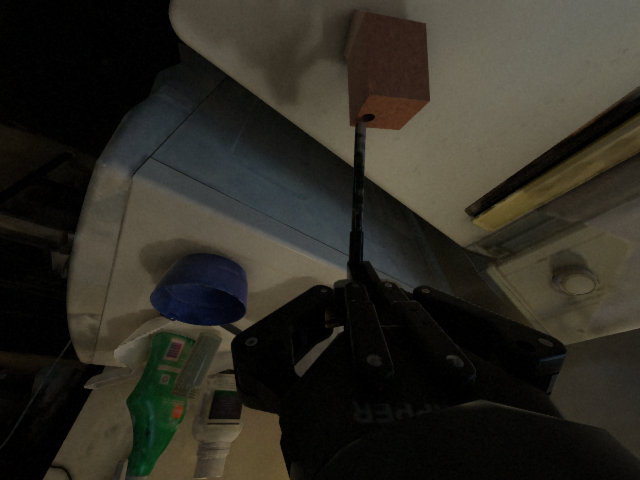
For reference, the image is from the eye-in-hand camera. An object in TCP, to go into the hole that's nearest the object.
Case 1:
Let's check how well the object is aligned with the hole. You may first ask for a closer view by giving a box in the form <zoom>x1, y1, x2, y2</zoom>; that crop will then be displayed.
<zoom>310, 70, 410, 170</zoom>
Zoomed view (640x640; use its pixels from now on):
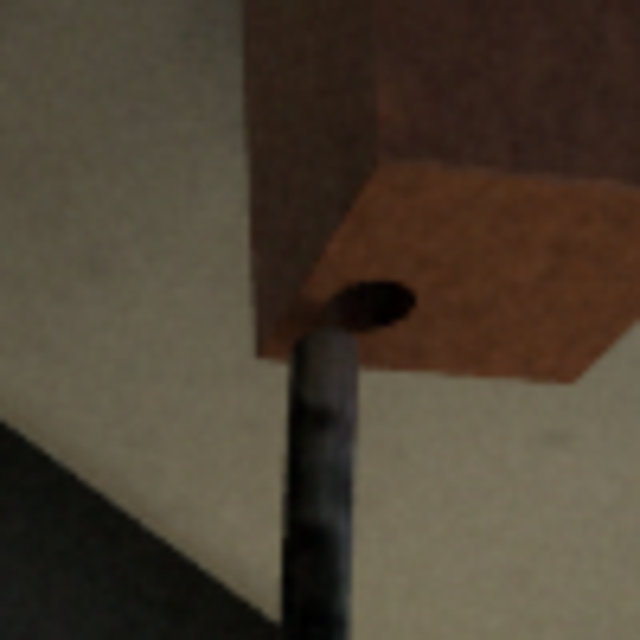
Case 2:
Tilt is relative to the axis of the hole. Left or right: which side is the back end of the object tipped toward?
Left
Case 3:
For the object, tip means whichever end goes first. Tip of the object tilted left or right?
Right
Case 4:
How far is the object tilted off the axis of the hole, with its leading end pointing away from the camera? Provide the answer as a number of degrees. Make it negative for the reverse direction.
+3
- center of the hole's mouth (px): x=369, y=306
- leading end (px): x=325, y=341
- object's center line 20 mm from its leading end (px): x=319, y=502
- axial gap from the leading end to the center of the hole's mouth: 3.7 mm
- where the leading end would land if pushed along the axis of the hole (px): x=323, y=312
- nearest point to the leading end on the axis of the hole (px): x=370, y=336
